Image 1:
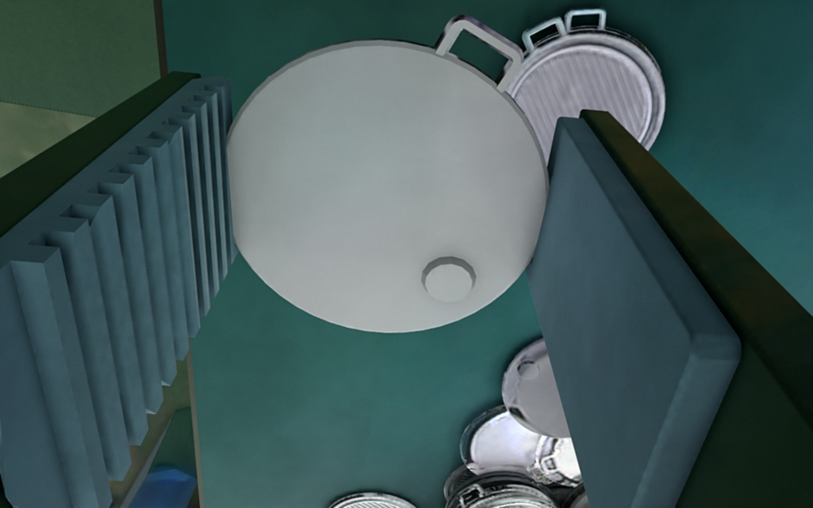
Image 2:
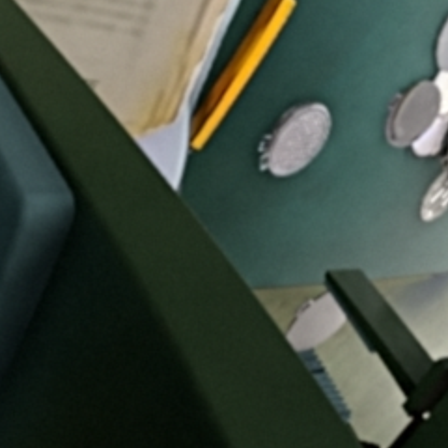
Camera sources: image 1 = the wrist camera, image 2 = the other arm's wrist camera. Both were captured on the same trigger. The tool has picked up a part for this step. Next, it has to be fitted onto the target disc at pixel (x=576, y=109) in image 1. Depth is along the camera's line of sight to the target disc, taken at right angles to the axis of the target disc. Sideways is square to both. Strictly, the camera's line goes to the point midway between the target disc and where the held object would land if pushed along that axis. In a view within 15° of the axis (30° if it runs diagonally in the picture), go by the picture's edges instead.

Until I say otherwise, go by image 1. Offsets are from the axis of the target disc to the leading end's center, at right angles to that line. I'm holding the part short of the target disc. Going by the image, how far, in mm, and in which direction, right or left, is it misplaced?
32.7 mm, left

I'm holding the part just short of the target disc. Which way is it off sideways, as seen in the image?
Left.

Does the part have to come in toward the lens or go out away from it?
out
